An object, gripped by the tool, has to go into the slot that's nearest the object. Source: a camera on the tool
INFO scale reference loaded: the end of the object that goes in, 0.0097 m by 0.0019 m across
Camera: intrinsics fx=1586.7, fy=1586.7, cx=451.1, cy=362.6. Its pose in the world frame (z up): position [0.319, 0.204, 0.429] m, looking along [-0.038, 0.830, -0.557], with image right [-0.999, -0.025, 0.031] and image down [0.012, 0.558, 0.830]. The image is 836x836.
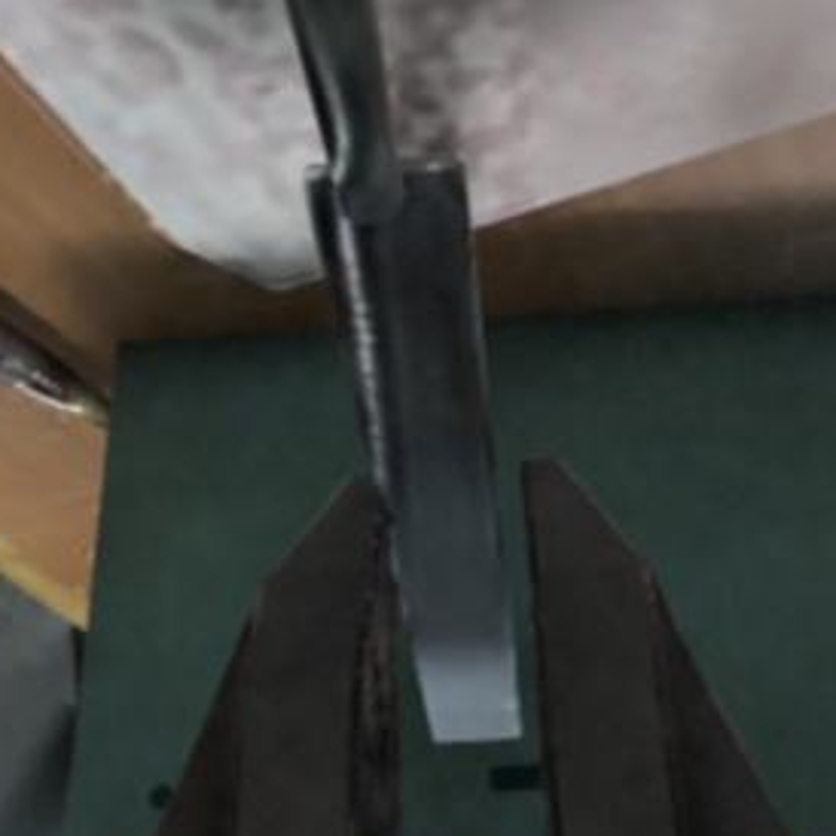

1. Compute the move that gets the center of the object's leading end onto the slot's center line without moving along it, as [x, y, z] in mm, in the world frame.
[-5.7, -0.6, 1.6]
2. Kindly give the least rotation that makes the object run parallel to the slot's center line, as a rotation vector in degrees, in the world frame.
[1, 0, 0]
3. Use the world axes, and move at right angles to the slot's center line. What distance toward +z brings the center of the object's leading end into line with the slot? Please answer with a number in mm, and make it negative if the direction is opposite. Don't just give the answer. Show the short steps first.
Move to the right ≈ 5.6 mm, along [-0.99, -0.10, -0.07]
Move further from the camera ≈ -2.0 mm, along [0.07, 0.01, -1.00]
z: 5.6 × -0.07 + -2.0 × -1.0 = 1.6 mm
=> 1.6
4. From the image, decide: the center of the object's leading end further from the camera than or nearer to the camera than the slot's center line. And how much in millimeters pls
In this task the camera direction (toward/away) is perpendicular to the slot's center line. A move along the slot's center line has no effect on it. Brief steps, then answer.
Leading end at (477,733), slot at (533,777)
Gap along the axis ≈ 10.8 mm
Pushed straight in, it lands at (483,766)
Its miss has a component of 16.6 px further from the camera
Scale that way ≈ 8.48 px/mm
Offset = 16.6 / 8.48 = 2.0 mm
=> further, 2.0 mm
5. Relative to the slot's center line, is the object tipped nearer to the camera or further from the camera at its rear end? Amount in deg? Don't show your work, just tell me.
nearer, 1 degree
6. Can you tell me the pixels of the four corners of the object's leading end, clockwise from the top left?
(433,727), (521,722), (522,739), (433,744)
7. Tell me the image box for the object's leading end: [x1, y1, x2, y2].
[433, 722, 522, 744]
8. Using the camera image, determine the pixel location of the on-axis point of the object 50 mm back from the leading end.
(441,525)
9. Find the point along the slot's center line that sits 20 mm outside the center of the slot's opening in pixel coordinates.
(528,712)
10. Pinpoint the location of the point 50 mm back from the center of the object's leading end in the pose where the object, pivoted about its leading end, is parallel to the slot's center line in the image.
(442,517)
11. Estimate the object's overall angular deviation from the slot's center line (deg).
1 degree
